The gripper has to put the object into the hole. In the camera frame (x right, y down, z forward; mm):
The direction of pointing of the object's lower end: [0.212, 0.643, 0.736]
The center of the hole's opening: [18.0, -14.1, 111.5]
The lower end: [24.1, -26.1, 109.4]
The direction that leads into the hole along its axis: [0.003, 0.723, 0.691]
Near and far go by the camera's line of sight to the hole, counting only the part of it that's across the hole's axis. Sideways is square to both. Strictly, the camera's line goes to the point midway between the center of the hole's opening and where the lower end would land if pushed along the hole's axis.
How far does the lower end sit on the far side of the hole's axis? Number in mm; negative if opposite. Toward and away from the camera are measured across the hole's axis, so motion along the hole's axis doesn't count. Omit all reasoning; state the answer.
7.9
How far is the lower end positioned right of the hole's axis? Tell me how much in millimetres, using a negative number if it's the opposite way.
4.5
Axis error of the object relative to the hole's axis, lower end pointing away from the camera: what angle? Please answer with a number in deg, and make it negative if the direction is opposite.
8
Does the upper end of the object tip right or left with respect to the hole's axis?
left
